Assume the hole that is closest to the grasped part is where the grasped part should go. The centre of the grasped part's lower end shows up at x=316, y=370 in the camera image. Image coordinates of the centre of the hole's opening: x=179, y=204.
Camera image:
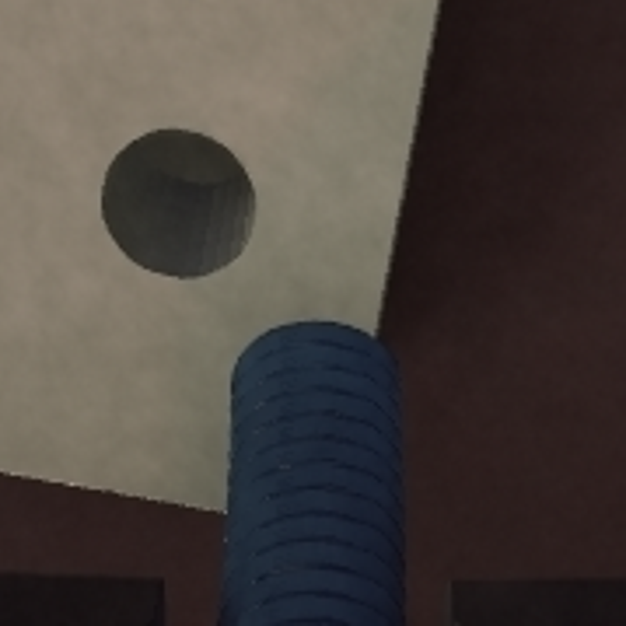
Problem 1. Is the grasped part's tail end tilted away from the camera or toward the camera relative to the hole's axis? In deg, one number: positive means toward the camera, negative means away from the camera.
-24
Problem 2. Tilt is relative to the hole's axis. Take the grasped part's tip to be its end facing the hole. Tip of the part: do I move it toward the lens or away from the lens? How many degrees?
Away from the lens, 24°
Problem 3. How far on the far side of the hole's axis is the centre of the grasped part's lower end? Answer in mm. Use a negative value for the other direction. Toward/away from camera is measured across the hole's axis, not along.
-3.3
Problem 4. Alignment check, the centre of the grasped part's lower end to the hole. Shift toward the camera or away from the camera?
away
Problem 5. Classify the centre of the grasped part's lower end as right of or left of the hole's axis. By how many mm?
right, 8.4 mm
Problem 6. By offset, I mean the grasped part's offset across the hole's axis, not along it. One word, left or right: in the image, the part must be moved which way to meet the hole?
left
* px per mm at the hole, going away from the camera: 15.8
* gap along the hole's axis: 27.8 mm
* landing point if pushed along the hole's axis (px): x=324, y=171
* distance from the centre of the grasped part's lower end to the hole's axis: 9.1 mm
